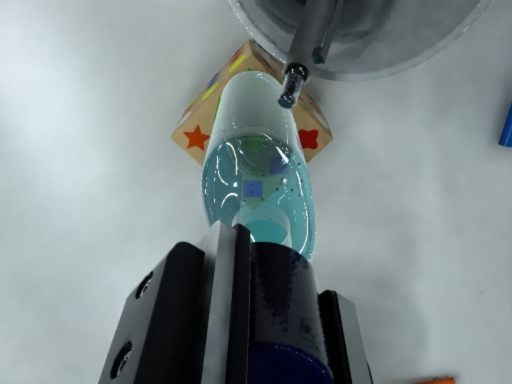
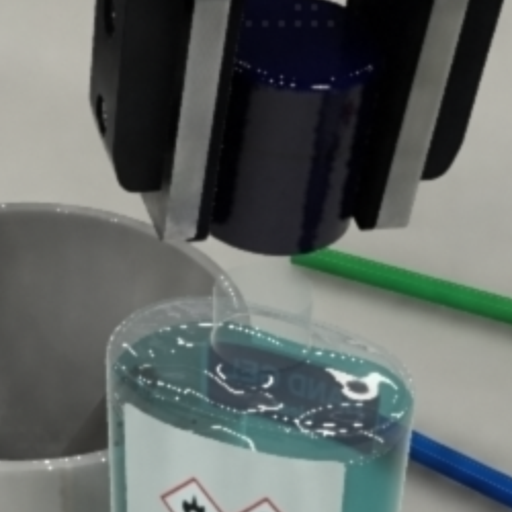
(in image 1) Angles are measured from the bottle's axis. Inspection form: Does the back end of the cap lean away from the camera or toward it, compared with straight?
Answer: The back end leans 6° away from the camera.
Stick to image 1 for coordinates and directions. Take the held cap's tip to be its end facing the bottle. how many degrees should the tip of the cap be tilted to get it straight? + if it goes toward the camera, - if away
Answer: -6°
